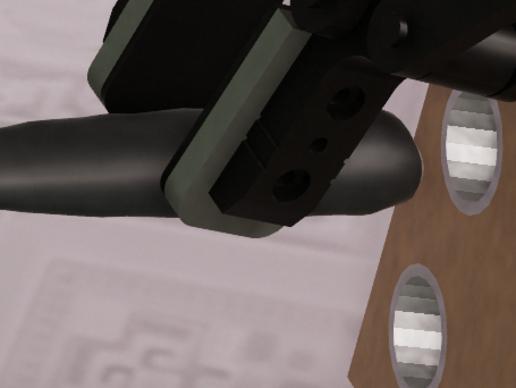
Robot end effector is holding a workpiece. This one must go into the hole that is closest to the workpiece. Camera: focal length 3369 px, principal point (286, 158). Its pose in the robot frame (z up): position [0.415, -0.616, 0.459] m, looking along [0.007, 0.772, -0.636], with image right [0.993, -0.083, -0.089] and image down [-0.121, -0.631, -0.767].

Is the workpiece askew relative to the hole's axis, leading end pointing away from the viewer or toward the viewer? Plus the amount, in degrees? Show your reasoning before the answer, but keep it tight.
If it were straight, the workpiece would be seen about 68° from end-on
It's seen about 57° from end-on
Its rear end leans 68 - 57 = 11° toward the viewer, so its leading end points away from the viewer
Answer: 11° away
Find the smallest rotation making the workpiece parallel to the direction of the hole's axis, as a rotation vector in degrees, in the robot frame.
[-5, -1, -12]
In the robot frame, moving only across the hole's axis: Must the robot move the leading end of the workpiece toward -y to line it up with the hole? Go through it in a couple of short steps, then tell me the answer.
Move toward the bottom of the picture ≈ -3.2 mm, along [-0.24, -0.61, -0.75]
Move away from the viewer ≈ 0.9 mm, along [-0.33, 0.78, -0.53]
y: -3.2 × -0.61 + 0.9 × 0.78 = 2.7 mm
Answer: No
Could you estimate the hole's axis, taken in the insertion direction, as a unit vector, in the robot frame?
[0.91, 0.12, -0.39]
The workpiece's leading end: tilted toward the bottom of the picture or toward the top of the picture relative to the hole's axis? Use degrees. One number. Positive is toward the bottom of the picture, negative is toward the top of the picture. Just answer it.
-7
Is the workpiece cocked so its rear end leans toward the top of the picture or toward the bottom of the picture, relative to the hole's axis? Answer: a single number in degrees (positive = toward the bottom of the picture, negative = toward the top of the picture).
7
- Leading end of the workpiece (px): (406, 156)
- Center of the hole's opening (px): (471, 145)
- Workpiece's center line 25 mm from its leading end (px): (274, 159)
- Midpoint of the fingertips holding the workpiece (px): (198, 126)
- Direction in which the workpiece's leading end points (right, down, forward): [0.86, -0.02, 0.51]
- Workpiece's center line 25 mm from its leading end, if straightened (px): (263, 139)
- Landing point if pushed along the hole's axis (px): (470, 164)
